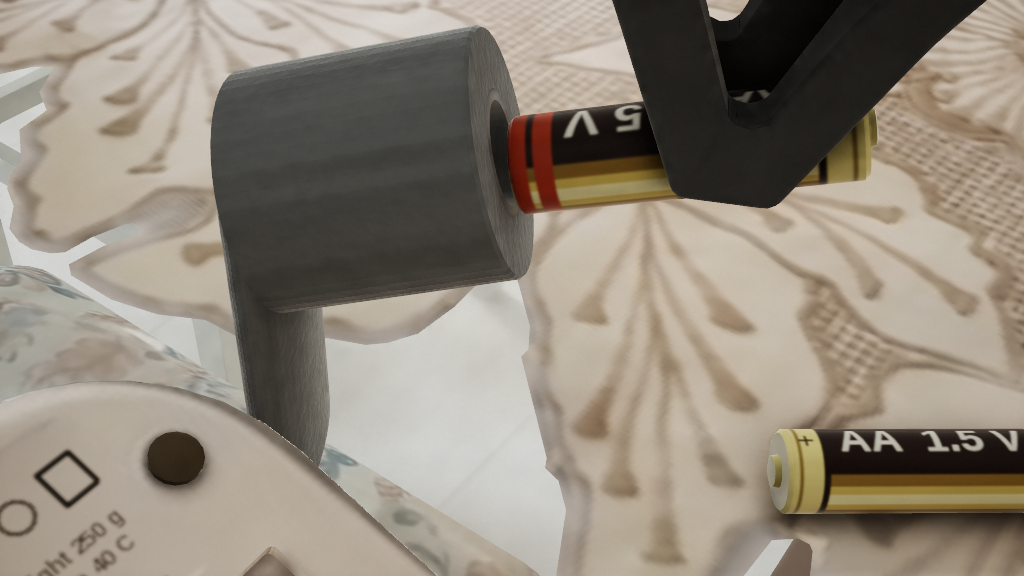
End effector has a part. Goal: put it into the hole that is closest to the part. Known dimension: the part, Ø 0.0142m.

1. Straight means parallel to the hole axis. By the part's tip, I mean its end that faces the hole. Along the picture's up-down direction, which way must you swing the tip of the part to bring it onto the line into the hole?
Downward
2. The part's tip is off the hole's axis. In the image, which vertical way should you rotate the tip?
Down
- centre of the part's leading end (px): (515, 165)
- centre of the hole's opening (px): (503, 152)
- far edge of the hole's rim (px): (514, 151)
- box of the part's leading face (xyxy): [504, 116, 526, 214]
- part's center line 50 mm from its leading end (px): (875, 127)
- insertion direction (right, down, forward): [-0.97, 0.14, 0.21]
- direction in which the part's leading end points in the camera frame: [-0.97, 0.08, 0.22]
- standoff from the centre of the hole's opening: 1.5 mm
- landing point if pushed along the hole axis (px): (506, 167)
